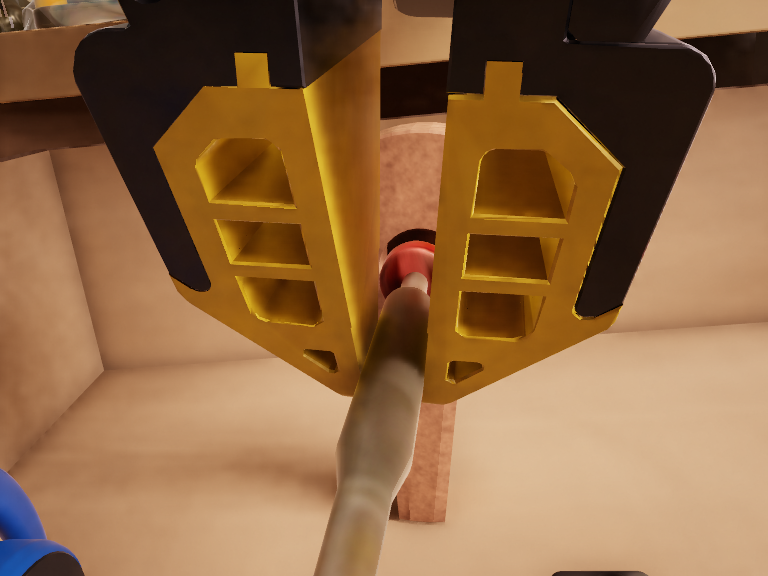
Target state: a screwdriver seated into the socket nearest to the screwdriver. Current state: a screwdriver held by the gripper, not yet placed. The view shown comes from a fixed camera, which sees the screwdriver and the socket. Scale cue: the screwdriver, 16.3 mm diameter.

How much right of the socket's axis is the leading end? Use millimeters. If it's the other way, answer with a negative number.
-0.4
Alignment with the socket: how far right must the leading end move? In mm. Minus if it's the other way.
0.4
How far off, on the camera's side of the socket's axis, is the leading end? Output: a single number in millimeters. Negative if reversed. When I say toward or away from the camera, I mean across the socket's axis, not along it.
0.3
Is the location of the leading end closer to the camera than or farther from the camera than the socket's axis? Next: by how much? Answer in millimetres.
0.3 mm closer
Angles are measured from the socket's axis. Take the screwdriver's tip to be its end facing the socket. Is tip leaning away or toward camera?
toward
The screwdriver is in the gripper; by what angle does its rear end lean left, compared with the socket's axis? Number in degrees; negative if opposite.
-1
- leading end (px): [417, 273]
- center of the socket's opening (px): [420, 269]
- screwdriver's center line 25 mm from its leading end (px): [406, 318]
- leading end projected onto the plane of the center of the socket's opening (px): [419, 267]
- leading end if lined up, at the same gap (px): [418, 274]
